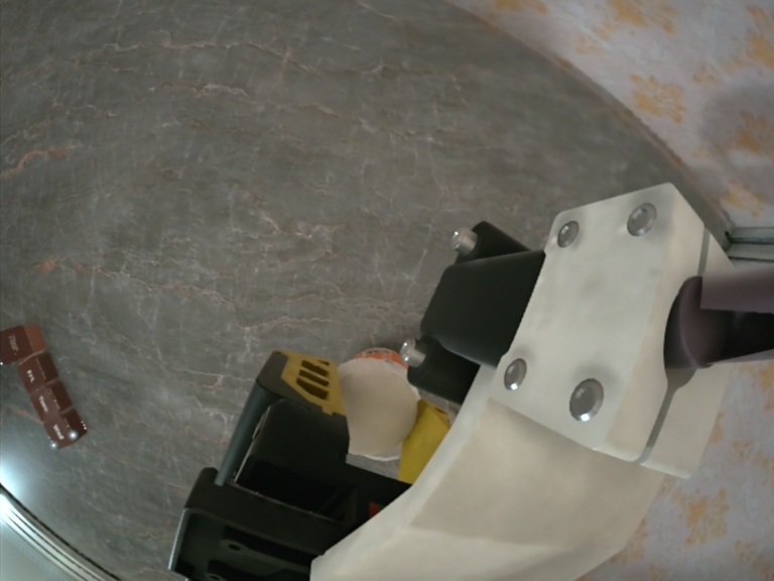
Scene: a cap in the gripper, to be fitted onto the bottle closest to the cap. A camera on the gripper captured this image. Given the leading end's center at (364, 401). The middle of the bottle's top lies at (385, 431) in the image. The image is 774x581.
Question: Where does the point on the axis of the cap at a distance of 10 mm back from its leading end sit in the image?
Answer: (368, 410)

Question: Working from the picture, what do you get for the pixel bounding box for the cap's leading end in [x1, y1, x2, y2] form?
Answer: [318, 357, 409, 440]

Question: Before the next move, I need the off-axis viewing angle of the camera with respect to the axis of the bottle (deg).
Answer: 29°

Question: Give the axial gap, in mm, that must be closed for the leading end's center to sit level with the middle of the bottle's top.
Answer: 8.6 mm

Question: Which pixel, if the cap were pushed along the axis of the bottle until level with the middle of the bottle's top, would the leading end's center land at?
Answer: (364, 393)

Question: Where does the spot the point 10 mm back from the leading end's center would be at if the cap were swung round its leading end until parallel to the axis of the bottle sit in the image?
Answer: (364, 410)

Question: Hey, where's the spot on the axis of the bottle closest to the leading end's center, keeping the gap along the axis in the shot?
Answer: (387, 440)

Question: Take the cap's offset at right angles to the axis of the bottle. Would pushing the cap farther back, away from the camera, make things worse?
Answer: No

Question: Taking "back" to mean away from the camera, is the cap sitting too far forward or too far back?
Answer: too far forward

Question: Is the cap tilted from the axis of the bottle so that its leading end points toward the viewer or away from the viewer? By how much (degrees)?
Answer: Toward, 1°

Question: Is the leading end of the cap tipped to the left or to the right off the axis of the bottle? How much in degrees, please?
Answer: Left, 8°

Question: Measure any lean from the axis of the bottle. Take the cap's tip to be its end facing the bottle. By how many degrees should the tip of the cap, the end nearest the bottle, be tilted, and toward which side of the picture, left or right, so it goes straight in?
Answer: 8° to the right
